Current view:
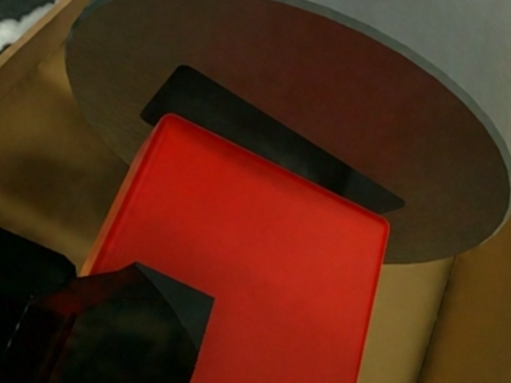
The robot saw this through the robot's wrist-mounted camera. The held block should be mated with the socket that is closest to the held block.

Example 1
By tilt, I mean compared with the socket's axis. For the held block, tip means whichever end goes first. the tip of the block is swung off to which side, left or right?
left

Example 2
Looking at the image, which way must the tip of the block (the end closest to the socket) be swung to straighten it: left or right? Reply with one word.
right

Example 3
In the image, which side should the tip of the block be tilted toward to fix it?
Right

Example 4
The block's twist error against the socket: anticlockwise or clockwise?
The twist error is anticlockwise.

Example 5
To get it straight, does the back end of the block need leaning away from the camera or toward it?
Toward the camera

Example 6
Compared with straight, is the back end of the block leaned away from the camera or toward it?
Away from the camera

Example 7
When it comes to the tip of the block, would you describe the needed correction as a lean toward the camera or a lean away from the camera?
Away

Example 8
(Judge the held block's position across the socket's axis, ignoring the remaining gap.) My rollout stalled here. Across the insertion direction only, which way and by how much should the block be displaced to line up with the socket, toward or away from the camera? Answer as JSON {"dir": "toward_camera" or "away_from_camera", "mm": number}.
{"dir": "away_from_camera", "mm": 2.7}

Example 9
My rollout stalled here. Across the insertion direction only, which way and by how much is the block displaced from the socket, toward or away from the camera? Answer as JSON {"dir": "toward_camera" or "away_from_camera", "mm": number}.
{"dir": "toward_camera", "mm": 2.7}

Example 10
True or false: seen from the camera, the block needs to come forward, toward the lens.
False
